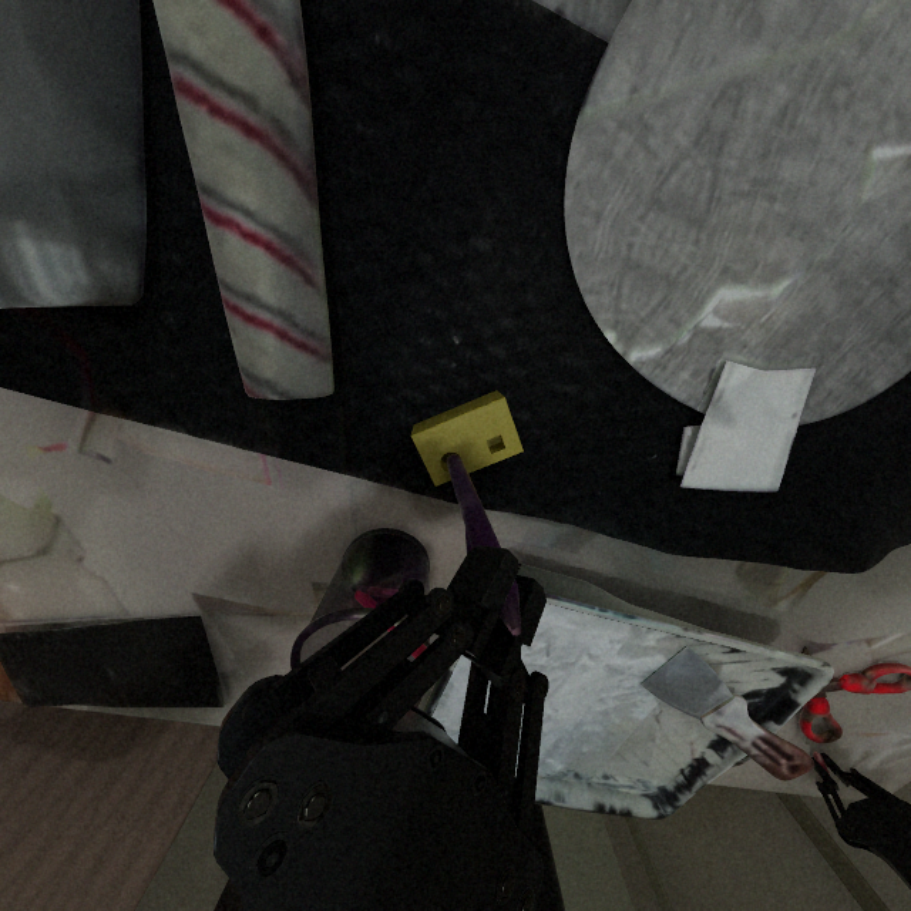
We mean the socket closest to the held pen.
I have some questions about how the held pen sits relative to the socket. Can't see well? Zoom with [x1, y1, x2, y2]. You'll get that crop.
[390, 390, 540, 540]
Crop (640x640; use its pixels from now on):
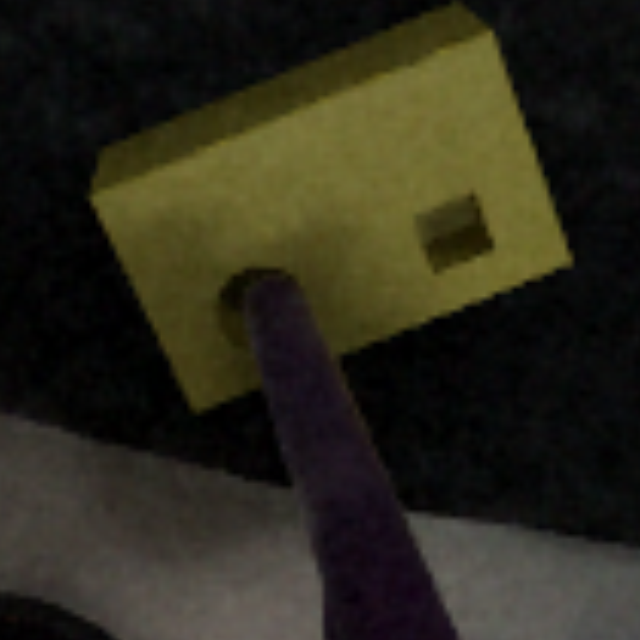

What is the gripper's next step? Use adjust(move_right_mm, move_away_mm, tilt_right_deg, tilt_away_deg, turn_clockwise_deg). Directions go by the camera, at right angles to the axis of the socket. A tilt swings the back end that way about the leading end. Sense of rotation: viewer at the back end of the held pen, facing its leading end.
adjust(-2.1, 2.1, -4, 0, 0)
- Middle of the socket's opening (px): (262, 310)
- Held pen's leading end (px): (273, 301)
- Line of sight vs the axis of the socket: 21.8°

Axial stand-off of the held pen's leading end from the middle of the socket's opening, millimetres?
Hard to tell at this size: about 0 to 18 mm. A closer look would settle it.
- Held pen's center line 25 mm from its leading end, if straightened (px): (281, 361)
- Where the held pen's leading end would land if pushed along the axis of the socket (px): (273, 297)
